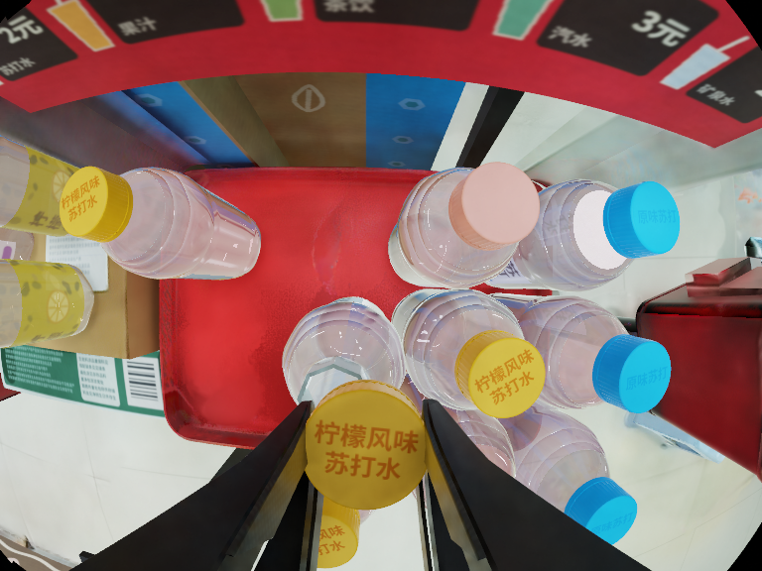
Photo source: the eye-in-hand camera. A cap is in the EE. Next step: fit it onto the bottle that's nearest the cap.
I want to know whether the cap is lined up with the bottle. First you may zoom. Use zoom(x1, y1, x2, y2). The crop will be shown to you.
zoom(310, 310, 550, 550)
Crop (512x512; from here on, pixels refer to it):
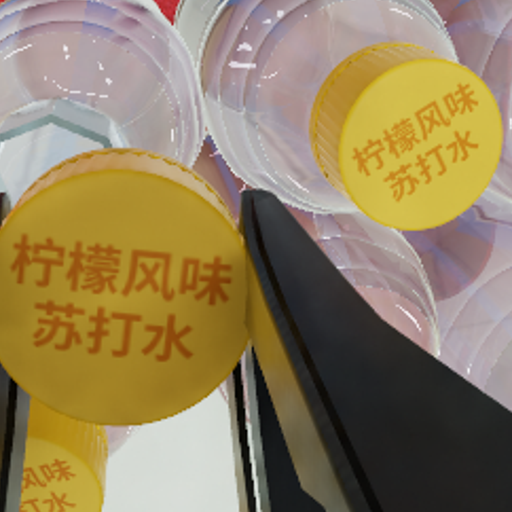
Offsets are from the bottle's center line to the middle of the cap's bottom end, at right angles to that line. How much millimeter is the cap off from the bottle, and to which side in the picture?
11 mm to the right
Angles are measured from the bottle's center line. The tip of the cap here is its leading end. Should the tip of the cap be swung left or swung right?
It should be swung left.
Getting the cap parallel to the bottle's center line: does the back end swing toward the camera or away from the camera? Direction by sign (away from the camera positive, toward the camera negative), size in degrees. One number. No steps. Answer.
9
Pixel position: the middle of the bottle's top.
(52,192)
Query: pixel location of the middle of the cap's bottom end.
(121,266)
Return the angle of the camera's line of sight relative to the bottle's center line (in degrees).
18°
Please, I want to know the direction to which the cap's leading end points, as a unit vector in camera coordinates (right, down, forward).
[-0.02, 0.16, 0.99]
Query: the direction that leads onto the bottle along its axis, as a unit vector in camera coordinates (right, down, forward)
[-0.04, 0.00, 1.00]
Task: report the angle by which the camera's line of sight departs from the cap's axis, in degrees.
13°
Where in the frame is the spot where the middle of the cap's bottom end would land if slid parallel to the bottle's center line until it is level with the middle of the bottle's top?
(120,201)
